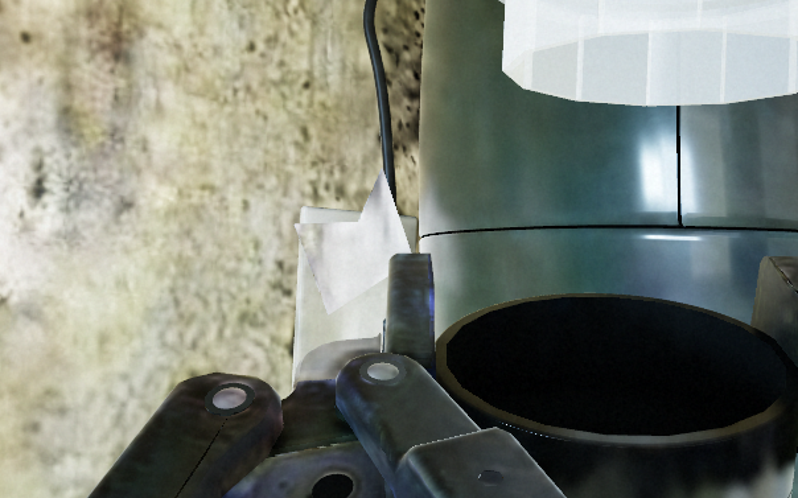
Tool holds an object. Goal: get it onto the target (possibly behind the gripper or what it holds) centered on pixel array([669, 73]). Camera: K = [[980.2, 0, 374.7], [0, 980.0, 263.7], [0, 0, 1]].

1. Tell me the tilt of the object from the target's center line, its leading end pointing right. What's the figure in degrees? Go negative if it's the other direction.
+1

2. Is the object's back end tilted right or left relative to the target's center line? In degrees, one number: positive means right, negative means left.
-1

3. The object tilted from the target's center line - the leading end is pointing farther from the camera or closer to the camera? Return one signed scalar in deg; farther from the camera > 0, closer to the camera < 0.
-21

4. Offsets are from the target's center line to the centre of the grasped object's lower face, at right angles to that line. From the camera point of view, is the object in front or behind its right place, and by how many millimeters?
Behind, 5 mm

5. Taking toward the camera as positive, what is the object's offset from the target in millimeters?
-5 mm
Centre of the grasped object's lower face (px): (610, 355)
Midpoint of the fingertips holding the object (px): (588, 293)
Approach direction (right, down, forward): [0.05, -1.00, 0.03]
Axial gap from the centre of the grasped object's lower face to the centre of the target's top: 42 mm
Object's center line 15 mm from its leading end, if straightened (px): (606, 453)
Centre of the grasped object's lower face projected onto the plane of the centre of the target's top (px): (621, 80)
